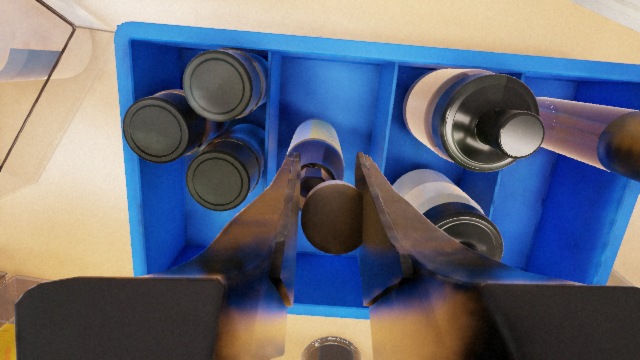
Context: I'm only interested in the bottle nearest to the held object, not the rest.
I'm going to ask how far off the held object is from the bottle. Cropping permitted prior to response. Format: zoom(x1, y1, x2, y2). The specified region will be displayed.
zoom(270, 140, 400, 270)
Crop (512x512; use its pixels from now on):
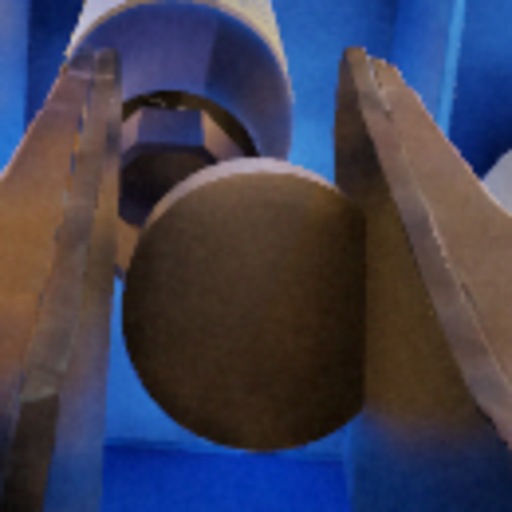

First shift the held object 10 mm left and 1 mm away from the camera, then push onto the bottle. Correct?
Not yet. Swing the held object's rear end 13° away from the camera, pivoting on its leading end. Then make that move, and guide it straight on.
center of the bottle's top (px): (166, 220)
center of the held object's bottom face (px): (254, 283)
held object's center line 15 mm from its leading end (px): (261, 307)
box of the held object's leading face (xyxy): [129, 158, 379, 406]
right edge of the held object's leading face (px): (380, 280)
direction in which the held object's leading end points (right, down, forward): [0.00, -0.07, 1.00]
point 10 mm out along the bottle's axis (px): (165, 249)
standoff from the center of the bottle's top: 24 mm
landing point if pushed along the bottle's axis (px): (247, 209)
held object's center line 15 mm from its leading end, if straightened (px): (260, 342)
